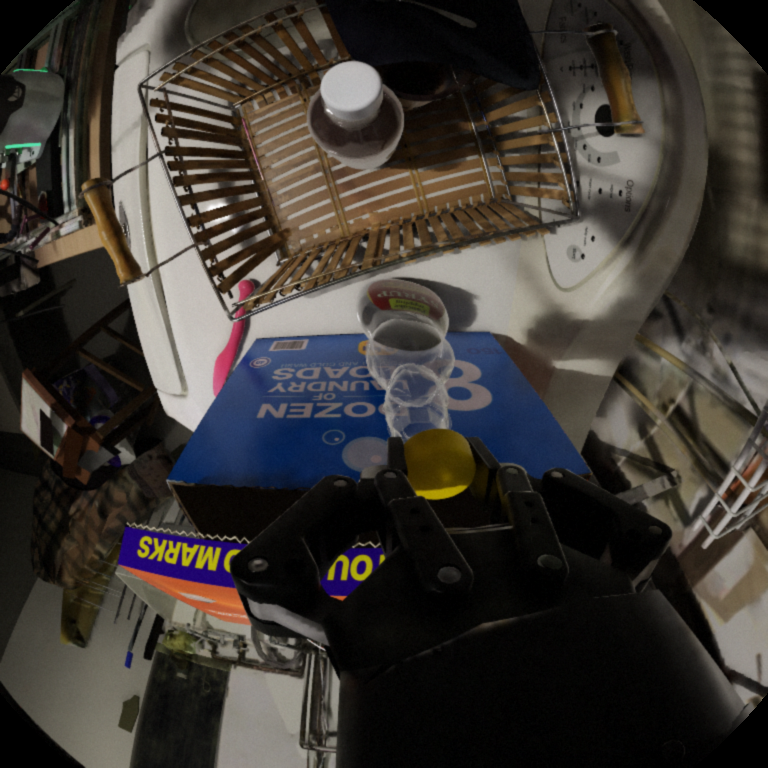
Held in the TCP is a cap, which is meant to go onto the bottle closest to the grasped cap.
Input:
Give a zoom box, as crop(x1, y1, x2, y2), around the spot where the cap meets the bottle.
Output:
crop(350, 390, 480, 520)
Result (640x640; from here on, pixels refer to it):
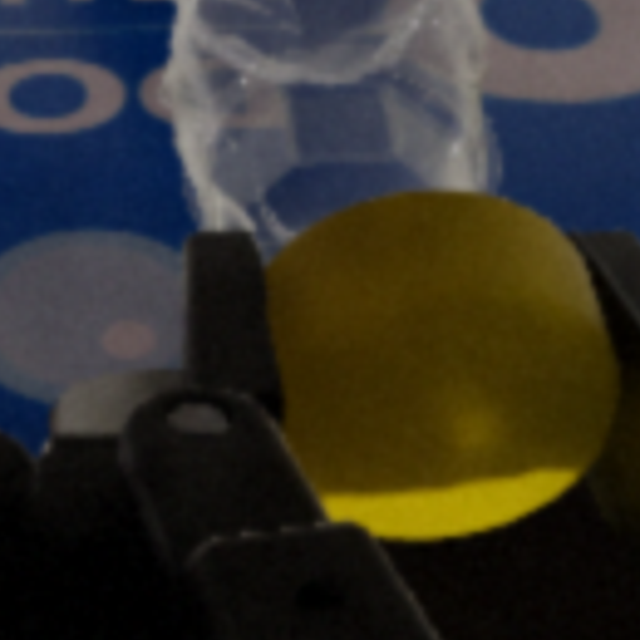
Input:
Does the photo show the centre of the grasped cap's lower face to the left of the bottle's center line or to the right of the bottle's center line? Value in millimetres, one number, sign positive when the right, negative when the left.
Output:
6.5
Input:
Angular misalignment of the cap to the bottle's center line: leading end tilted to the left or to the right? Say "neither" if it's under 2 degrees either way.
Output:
neither
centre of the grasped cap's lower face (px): [419, 320]
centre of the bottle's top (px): [344, 259]
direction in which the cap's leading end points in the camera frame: [-0.03, -0.53, 0.85]
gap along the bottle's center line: 11.0 mm
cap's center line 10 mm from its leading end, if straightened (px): [433, 391]
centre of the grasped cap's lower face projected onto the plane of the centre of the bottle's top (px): [405, 249]
